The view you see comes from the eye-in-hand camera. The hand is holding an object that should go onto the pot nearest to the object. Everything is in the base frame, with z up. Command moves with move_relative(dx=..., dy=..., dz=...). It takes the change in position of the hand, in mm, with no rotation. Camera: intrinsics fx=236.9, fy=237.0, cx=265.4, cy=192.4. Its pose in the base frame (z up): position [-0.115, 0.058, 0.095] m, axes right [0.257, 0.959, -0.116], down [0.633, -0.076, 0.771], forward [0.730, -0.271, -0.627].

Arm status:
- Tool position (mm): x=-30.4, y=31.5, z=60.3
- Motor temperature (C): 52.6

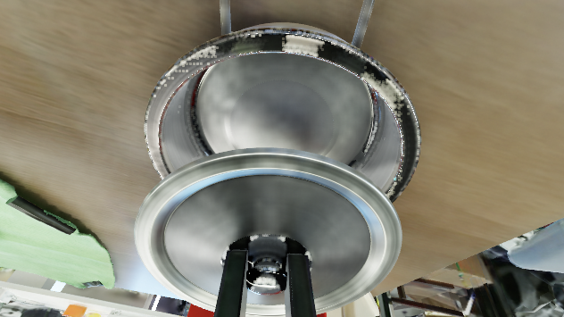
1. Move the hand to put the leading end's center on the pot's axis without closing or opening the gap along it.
move_relative(dx=-20.5, dy=5.9, dz=0.0)

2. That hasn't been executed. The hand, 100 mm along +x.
move_relative(dx=100.0, dy=0.0, dz=0.0)
